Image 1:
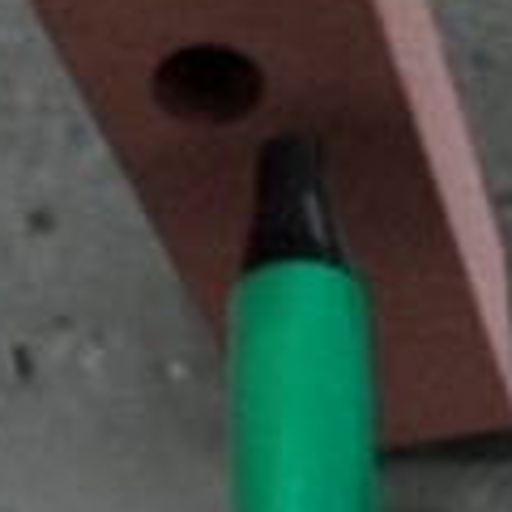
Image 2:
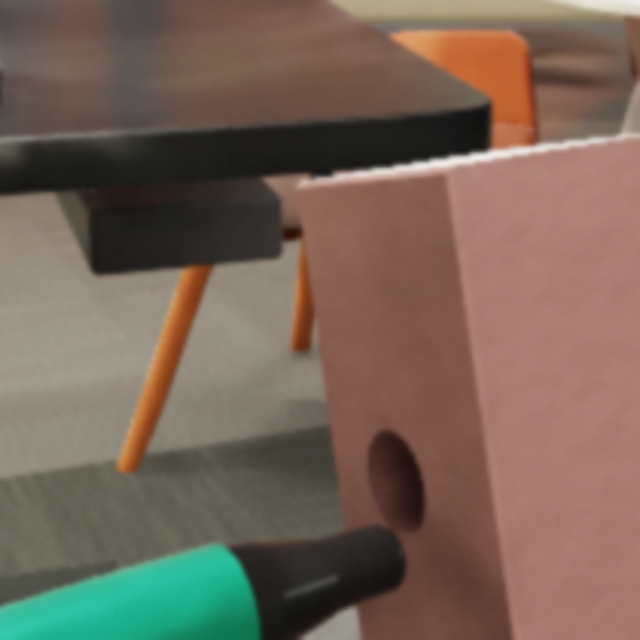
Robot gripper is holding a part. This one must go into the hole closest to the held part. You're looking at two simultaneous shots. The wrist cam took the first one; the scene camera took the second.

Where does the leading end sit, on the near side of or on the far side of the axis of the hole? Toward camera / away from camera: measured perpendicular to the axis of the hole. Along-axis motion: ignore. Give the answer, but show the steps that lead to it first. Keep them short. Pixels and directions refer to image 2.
Image 2: leading end at (391, 555), hole at (395, 483)
Image 1: leading end at (290, 150), hole at (207, 86)
Let g be the gap along the axis, d the offset away from image 2's camera, and s the offset downward in image 2
s ≈ 6.5 mm
In image 2 it looks 2.1 mm out along the axis: 0.87 g + 0.5 d - 0.01 s = 2.1
In image 1 it looks 7.8 mm across the axis (right is positive): -0.84 d + 0.55 s = 7.8
Solving: g = 5.4 mm, d = -5.0 mm
So: near side

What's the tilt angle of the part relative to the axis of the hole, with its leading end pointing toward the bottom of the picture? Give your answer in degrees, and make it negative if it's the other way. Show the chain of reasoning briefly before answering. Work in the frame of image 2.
Leading end at (391, 555)
20 mm back along its center line: (205, 615)
If it were straight, that would be at (204, 610)
The difference has a component of 4.6 px toward the bottom of the picture
At about 11.53 px/mm, that's 4.6 / 11.53 = 0.4 mm
Its back end leans asin(0.4 / 20) = 1° that way, so its leading end points toward the top of the picture
So: -1

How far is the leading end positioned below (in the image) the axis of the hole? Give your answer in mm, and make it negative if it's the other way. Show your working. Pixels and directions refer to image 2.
Leading end at (391, 555), hole at (395, 483)
Gap along the axis ≈ 5.4 mm
Pushed straight in, it lands at (438, 541)
Its miss has a component of 67.4 px toward the bottom of the picture
Scale that way ≈ 10.4 px/mm
Offset = 67.4 / 10.4 = 6.5 mm
So: +6.5
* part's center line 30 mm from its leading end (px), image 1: (299, 422)
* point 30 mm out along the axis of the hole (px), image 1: (202, 346)
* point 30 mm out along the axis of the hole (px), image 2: (119, 558)
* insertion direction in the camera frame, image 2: [0.84, -0.11, 0.53]
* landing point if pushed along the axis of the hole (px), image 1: (290, 107)

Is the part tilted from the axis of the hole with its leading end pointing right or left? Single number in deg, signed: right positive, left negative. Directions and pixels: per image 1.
-1

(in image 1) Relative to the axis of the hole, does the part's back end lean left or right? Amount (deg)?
right, 1°
